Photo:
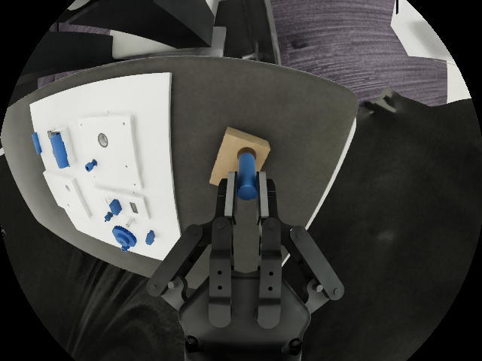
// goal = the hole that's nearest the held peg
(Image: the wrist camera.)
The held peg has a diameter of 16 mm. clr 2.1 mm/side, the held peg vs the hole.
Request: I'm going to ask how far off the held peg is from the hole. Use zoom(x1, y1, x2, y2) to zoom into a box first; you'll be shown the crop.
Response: zoom(190, 130, 290, 230)
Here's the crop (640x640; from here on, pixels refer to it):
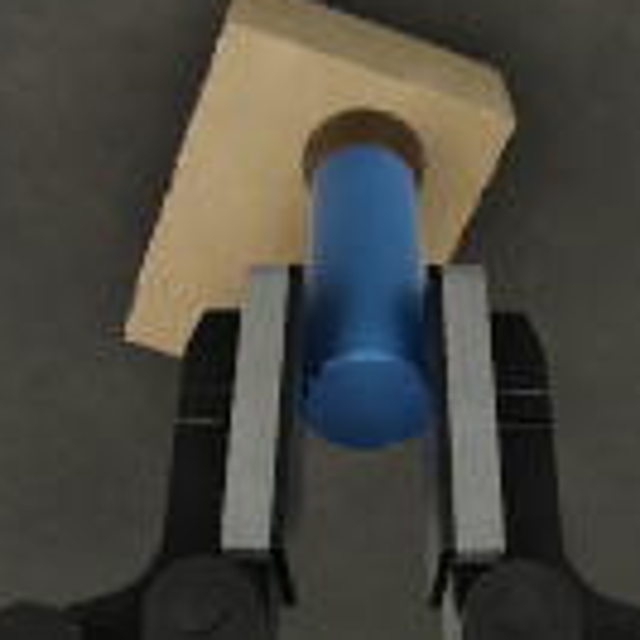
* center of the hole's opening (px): (363, 165)
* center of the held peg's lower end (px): (362, 187)
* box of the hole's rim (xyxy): [301, 108, 425, 220]
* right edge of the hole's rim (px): (426, 165)
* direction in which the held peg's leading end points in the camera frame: [0.02, -0.62, 0.78]
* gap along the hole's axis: 7.6 mm
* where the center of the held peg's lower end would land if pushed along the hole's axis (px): (362, 166)
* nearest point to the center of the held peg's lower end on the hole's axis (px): (363, 186)
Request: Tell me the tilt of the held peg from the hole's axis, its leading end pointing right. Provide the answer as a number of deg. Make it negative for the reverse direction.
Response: -0.6
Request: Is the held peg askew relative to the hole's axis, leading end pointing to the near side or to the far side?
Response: near side
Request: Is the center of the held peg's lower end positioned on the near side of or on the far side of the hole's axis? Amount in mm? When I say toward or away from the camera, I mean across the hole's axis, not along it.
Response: far side, 0.1 mm
